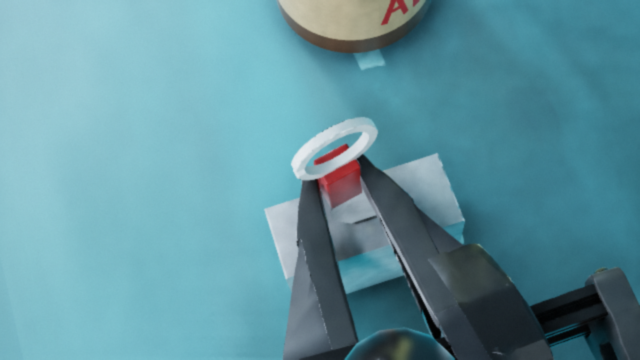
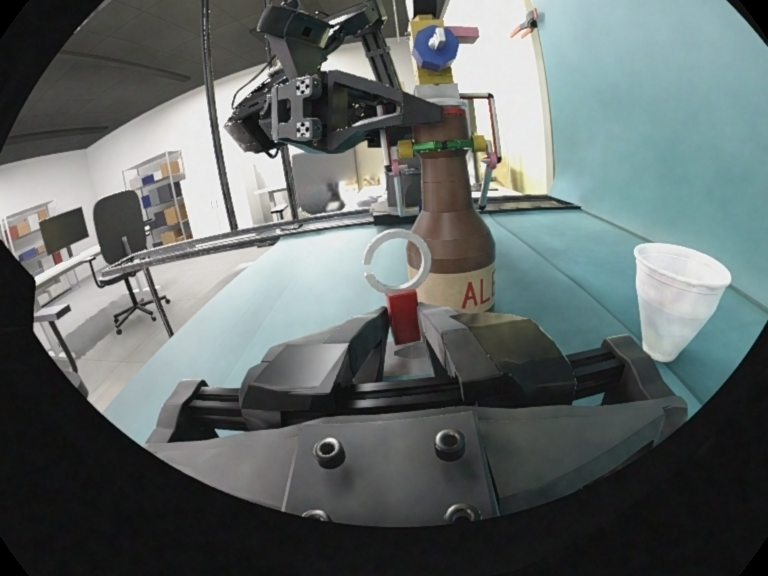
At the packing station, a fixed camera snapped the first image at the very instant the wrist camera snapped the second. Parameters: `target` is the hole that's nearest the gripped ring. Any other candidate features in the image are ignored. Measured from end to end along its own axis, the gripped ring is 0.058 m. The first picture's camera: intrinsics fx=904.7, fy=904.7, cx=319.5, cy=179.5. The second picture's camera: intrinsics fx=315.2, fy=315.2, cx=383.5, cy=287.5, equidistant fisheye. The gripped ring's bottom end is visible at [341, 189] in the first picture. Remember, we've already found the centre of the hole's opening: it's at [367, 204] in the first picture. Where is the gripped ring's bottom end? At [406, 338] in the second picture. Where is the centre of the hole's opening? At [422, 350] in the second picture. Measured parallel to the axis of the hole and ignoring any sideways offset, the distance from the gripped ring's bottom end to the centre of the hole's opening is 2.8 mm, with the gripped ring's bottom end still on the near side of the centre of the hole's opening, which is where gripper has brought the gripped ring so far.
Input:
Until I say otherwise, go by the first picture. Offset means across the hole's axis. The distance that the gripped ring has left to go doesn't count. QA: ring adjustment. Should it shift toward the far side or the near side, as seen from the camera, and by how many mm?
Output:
Near side, 6.3 mm

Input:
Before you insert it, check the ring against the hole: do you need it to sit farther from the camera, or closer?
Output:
Closer

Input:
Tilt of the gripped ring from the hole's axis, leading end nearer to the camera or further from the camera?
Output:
Further

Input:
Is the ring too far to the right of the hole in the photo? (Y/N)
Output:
N

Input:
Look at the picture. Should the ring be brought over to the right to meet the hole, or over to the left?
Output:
right

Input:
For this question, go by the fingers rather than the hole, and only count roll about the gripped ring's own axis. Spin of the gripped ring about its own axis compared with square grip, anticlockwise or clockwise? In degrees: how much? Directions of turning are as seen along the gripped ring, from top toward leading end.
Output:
Anticlockwise, 9°
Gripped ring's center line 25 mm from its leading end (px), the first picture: [337, 166]
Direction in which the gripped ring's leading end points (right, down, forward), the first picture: [0.07, 0.33, 0.94]
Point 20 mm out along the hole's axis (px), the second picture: [420, 316]
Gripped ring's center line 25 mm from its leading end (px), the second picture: [401, 296]
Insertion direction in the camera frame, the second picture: [0.12, 0.91, 0.40]
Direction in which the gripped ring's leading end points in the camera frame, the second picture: [0.13, 0.90, 0.42]
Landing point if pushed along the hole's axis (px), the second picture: [406, 343]
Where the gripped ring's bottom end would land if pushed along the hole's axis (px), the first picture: [341, 191]

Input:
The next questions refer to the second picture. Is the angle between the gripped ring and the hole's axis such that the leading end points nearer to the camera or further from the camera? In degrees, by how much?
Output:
Further, 1°

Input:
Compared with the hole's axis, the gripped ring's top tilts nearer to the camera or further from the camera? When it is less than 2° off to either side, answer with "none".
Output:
none
